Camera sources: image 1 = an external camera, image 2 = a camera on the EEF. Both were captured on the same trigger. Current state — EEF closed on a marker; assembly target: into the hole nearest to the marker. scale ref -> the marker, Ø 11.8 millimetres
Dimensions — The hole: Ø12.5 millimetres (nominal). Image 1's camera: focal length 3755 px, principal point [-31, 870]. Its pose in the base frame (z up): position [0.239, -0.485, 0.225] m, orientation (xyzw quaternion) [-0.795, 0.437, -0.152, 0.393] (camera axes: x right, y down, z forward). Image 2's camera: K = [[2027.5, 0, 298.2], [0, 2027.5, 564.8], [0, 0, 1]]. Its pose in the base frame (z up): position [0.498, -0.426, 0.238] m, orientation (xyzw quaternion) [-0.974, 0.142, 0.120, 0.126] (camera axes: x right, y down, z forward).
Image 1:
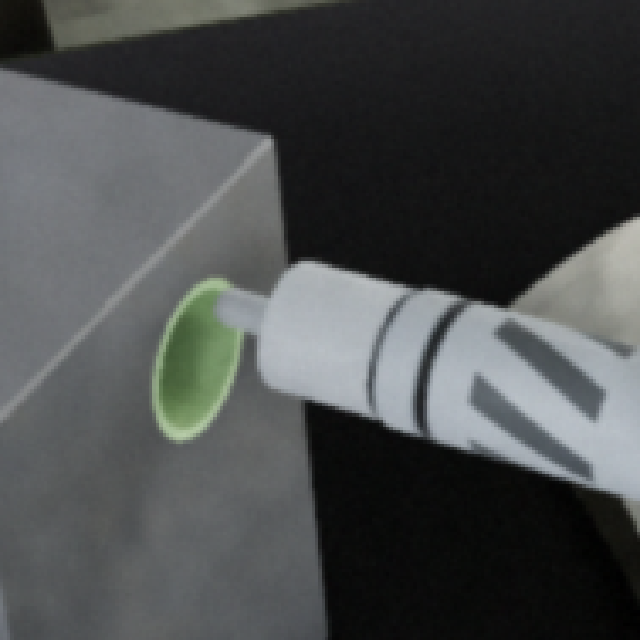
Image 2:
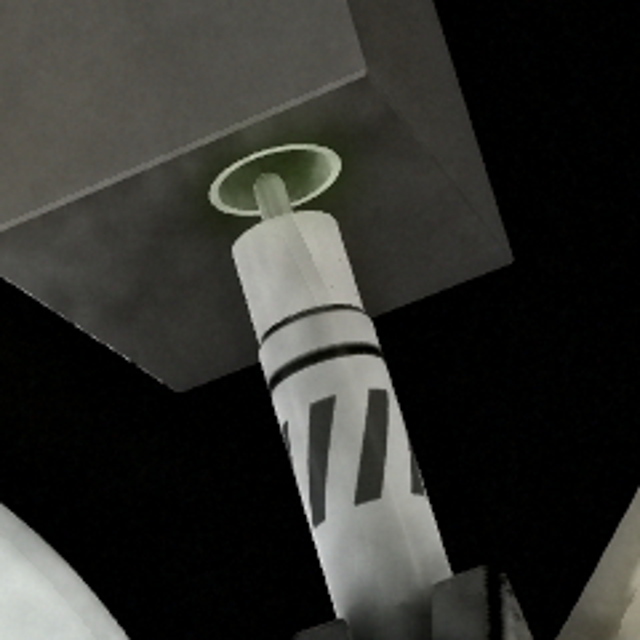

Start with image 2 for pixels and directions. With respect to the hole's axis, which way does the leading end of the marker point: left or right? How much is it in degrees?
Left, 1°

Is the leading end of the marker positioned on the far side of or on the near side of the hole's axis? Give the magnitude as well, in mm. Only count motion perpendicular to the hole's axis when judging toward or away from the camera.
Near side, 6.1 mm

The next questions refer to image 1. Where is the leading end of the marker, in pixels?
[216, 303]

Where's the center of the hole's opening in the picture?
[198, 359]

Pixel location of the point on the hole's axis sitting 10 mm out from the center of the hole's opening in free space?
[297, 388]

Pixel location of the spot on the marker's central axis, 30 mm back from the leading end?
[532, 393]

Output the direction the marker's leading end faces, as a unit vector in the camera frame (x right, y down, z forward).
[-0.83, -0.32, 0.46]

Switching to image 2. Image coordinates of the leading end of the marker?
[265, 174]

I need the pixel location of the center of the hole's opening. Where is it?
[275, 180]

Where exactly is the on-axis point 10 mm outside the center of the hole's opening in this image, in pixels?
[298, 264]

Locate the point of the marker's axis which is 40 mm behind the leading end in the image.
[375, 535]

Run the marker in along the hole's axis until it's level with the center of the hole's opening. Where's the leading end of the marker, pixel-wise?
[260, 156]

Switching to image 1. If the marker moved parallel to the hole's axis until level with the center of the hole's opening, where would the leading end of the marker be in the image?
[195, 297]
